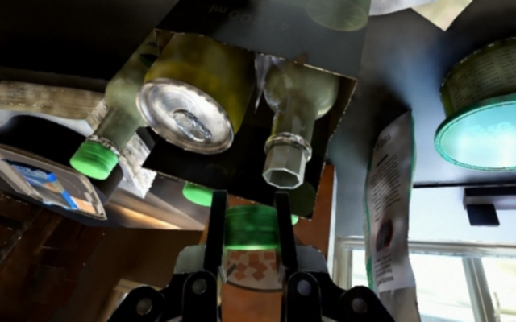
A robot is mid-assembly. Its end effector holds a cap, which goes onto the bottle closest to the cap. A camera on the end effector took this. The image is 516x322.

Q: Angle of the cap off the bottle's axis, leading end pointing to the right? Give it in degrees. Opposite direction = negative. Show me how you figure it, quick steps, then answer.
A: Leading end at (250, 209)
10 mm back along its center line: (250, 231)
If it were straight, that would be at (245, 230)
The difference has a component of 5.3 px to the right
At about 2.19 px/mm, that's 5.3 / 2.19 = 2.4 mm
Its tail end leans asin(2.4 / 10) = 14° that way, so its leading end points to the left
So: -14
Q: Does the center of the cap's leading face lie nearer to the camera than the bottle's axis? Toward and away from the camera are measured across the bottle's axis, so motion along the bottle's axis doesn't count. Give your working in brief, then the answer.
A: Leading end at (250, 209), bottle at (282, 179)
Gap along the axis ≈ 19.0 mm
Pushed straight on, it lands at (259, 175)
Its miss has a component of 2.0 px further from the camera
Scale that way ≈ 0.96 px/mm
Offset = 2.0 / 0.96 = 2.1 mm
So: No
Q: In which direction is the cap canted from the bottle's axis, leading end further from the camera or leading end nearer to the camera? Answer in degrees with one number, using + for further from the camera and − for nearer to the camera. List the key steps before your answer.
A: If it were straight, the cap would be seen about 69° from end-on
It's seen about 78° from end-on
Its tail end leans 78 - 69 = 9° further from the camera, so its leading end points nearer to the camera
So: -9
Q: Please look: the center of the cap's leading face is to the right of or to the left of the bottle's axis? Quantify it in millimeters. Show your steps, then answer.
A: Leading end at (250, 209), bottle at (282, 179)
Gap along the axis ≈ 19.0 mm
Pushed straight on, it lands at (259, 175)
Its miss has a component of 22.6 px to the left
Scale that way ≈ 1.96 px/mm
Offset = 22.6 / 1.96 = 11.5 mm
So: Left, 11.5 mm
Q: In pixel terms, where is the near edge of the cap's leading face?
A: (252, 203)
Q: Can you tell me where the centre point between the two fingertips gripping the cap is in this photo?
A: (250, 200)
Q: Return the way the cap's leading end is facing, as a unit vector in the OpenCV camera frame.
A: [-0.01, -0.92, 0.39]
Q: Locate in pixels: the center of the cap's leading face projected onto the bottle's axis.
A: (275, 214)
